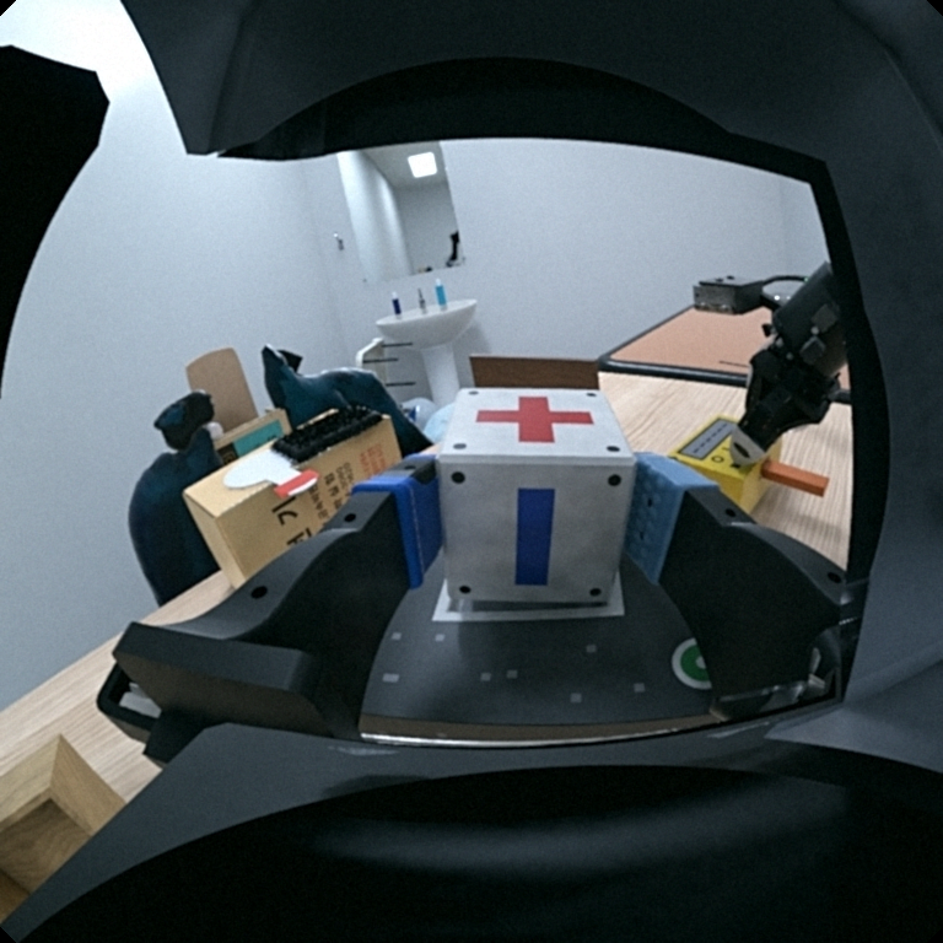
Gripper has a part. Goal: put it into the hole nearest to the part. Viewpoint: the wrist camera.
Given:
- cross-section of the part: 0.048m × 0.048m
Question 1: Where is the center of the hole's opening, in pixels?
(531, 557)
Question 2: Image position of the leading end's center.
(529, 551)
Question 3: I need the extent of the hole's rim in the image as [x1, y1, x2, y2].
[447, 511, 609, 611]
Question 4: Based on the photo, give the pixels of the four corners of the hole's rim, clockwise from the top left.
(473, 520), (599, 511), (609, 605), (447, 611)
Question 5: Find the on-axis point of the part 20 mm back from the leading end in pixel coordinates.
(531, 501)
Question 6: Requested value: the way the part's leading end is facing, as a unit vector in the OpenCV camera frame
[0.03, 0.86, 0.50]
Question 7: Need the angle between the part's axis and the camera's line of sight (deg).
49.7
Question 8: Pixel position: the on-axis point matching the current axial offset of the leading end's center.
(529, 544)
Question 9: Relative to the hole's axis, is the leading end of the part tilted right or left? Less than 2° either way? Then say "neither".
left
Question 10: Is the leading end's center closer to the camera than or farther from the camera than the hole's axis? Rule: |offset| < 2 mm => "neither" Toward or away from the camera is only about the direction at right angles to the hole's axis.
closer
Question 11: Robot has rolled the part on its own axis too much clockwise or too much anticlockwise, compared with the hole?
anticlockwise
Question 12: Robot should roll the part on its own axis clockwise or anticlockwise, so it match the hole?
clockwise
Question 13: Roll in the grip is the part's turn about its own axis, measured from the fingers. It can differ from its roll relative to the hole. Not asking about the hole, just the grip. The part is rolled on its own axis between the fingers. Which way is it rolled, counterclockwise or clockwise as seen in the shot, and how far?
Clockwise, 2.8°
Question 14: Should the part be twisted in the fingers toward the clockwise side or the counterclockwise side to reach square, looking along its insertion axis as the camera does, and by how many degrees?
the counterclockwise side, 2.8 degrees
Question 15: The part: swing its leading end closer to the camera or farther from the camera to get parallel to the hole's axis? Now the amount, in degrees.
2.3° closer
